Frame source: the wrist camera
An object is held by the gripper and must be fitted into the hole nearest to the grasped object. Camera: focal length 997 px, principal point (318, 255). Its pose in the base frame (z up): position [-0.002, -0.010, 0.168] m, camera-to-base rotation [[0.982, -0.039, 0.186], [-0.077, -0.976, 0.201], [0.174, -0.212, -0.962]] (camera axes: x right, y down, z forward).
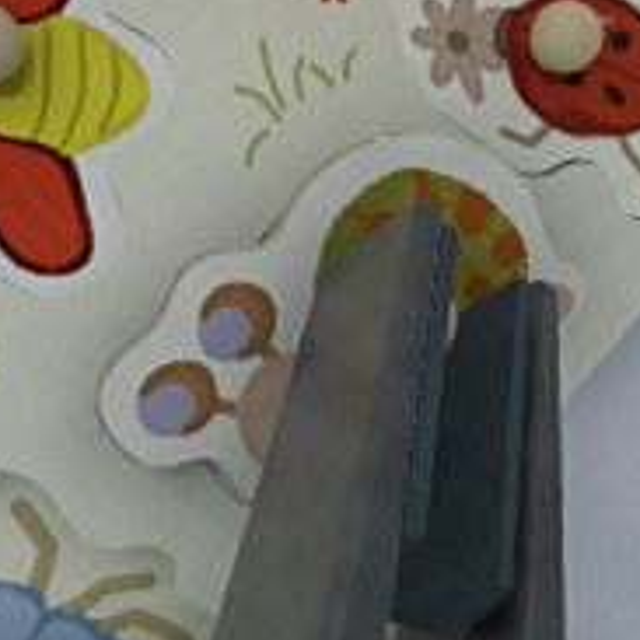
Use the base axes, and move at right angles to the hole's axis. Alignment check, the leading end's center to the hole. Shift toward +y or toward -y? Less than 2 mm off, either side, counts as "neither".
neither
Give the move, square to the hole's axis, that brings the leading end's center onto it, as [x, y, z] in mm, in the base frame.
[-0.1, -1.3, 0.0]
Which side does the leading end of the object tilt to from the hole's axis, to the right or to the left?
Left
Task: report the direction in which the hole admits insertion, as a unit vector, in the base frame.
[0.00, 0.00, -1.00]
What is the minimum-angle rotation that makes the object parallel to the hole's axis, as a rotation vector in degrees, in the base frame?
[-21, -9, 0]
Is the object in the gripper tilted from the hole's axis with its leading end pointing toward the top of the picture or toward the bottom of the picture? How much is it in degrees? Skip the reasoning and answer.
Up, 21°
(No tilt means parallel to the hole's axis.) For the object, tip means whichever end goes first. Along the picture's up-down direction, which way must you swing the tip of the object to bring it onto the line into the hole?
Downward
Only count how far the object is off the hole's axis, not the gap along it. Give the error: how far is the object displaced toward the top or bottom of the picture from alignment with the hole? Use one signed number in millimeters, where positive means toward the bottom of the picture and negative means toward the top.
-1 mm
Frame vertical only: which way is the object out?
Toward the top
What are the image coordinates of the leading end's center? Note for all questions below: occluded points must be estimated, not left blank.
(351, 336)
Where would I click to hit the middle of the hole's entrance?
(329, 358)
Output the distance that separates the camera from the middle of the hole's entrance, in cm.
16.5 cm
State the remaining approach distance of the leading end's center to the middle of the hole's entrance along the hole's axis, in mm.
Can't tell exactly when looking along the axis: roughly 7 to 25 mm. A look from the side would settle it.
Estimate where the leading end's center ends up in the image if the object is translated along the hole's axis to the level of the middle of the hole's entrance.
(329, 350)
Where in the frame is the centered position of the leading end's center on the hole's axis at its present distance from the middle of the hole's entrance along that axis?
(351, 344)
